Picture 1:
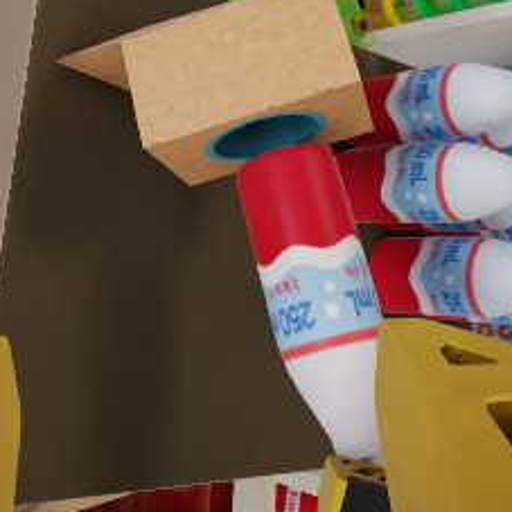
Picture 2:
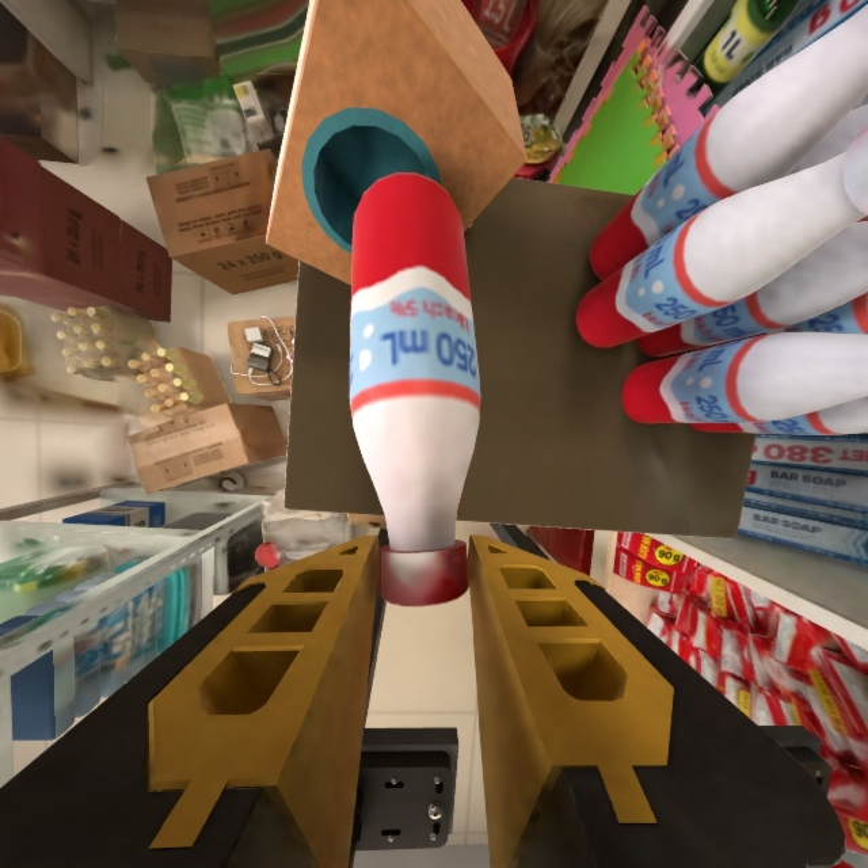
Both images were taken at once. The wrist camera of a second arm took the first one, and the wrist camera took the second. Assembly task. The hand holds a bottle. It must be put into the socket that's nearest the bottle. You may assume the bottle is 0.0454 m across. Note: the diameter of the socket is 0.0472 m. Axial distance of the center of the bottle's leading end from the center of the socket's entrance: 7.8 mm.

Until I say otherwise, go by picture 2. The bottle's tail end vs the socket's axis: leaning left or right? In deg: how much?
Right, 1 degree
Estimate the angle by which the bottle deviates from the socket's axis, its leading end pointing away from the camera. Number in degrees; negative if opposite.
-1
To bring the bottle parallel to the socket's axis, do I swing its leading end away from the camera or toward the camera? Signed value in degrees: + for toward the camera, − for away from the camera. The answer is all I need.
-1
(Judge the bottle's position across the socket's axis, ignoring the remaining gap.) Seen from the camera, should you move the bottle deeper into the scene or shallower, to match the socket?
Shallower
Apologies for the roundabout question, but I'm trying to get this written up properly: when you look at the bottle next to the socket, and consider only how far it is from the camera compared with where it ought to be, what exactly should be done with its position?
Move it closer to the camera
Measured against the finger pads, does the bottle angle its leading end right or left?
Left
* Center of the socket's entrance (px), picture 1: x=265, y=137
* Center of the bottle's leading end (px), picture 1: x=283, y=159
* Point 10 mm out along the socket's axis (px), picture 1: x=271, y=158
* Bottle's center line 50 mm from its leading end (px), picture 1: x=312, y=267
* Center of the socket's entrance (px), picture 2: x=376, y=203
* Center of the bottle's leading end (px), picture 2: x=408, y=230
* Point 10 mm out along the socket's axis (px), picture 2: x=375, y=221
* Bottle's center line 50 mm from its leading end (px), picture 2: x=413, y=332
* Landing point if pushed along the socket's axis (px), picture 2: x=408, y=217
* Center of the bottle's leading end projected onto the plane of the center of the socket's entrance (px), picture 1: x=278, y=143
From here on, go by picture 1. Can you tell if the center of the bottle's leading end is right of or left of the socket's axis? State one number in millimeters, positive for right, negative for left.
+5.0
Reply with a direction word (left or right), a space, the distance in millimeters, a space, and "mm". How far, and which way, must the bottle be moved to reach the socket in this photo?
left 5.0 mm
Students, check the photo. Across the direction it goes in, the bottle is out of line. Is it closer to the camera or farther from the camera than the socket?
Farther
